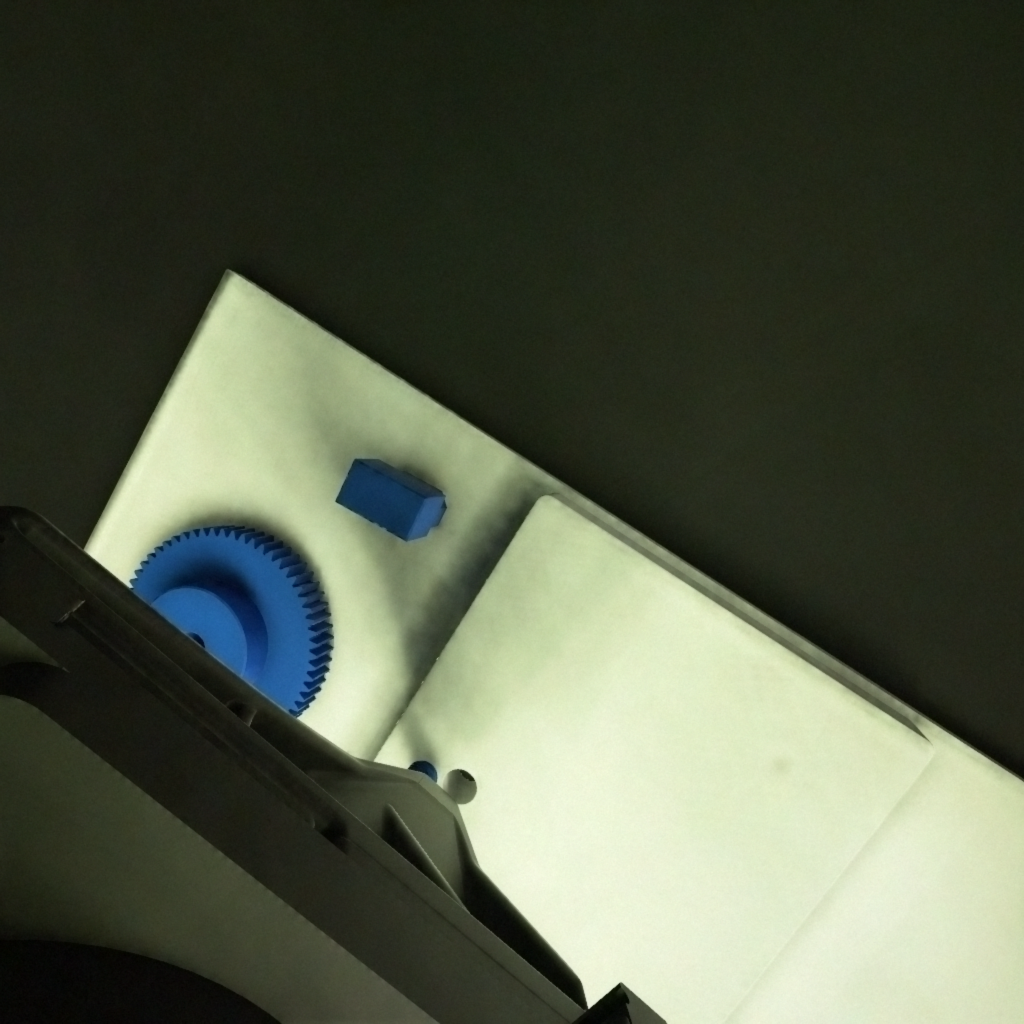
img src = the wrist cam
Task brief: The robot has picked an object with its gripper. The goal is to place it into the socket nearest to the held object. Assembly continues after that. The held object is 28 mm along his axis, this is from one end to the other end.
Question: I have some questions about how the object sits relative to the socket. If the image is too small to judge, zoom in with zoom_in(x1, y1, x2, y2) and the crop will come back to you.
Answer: zoom_in(340, 690, 500, 850)
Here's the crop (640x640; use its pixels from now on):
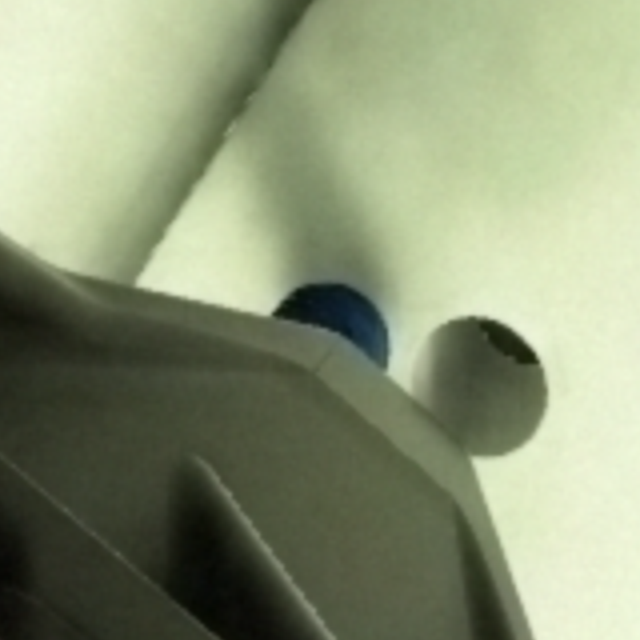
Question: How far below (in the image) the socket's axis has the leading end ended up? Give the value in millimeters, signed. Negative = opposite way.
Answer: -3.1
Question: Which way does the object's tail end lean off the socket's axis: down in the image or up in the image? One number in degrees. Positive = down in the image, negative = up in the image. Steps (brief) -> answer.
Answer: Leading end at (328, 343)
10 mm back along its center line: (287, 400)
If it were straight, that would be at (272, 412)
The difference has a component of 13.1 px up in the image
At about 16.18 px/mm, that's 13.1 / 16.18 = 0.8 mm
Its tail end leans asin(0.8 / 10) = 5° that way, so its leading end points down in the image
Final answer: -5
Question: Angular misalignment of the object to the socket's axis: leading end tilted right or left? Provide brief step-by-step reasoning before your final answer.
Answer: Leading end at (328, 343)
10 mm back along its center line: (287, 400)
If it were straight, that would be at (272, 412)
The difference has a component of 14.7 px right
At about 15.78 px/mm, that's 14.7 / 15.78 = 0.9 mm
Its tail end leans asin(0.9 / 10) = 5° that way, so its leading end points left
Final answer: Left
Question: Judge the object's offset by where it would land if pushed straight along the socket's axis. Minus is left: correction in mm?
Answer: 9.0 mm
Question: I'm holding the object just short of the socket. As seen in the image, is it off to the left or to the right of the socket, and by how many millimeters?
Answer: To the left, 9.0 mm
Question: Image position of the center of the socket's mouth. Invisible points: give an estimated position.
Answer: (477, 387)
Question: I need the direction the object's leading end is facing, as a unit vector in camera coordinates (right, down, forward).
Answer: [0.13, 0.02, 0.99]
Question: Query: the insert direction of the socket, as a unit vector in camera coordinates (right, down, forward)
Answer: [0.22, -0.06, 0.97]
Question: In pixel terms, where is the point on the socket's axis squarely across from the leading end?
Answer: (465, 405)
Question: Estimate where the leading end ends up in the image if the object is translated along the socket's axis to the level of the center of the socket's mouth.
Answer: (342, 326)
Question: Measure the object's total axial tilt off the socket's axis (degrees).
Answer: 7
